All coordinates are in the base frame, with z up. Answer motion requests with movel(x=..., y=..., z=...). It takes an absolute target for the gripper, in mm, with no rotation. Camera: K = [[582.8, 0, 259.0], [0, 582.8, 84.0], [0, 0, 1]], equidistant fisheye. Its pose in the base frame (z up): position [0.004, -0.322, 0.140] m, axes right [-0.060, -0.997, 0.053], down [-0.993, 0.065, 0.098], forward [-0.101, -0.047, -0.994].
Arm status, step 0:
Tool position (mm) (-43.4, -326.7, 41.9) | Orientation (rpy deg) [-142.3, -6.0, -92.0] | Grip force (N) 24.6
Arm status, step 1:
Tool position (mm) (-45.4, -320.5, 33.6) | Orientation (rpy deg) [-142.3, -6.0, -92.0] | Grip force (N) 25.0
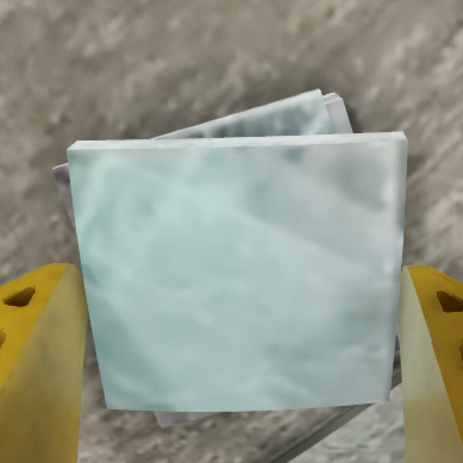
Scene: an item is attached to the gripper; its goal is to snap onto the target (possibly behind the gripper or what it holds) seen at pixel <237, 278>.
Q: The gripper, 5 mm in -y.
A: movel(x=-45.4, y=-325.5, z=33.6)
